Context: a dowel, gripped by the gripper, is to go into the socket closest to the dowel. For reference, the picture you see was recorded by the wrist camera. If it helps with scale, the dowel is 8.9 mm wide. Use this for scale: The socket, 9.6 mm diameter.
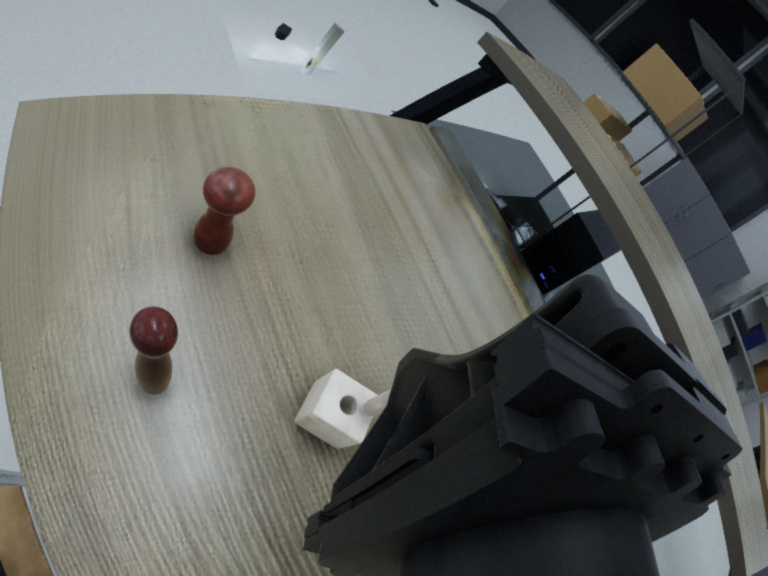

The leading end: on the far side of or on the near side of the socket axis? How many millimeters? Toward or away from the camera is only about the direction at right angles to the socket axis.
9.5 mm to the far side
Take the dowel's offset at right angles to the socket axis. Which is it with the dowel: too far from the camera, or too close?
Too far from the camera, 9.5 mm.
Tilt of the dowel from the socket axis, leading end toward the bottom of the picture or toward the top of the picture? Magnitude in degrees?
1° down
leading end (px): (371, 408)
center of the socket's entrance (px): (349, 405)
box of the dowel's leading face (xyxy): [363, 399, 378, 416]
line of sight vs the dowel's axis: 30°
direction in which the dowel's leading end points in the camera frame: [-0.48, 0.45, 0.75]
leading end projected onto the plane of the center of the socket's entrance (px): (368, 409)
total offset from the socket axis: 11.1 mm
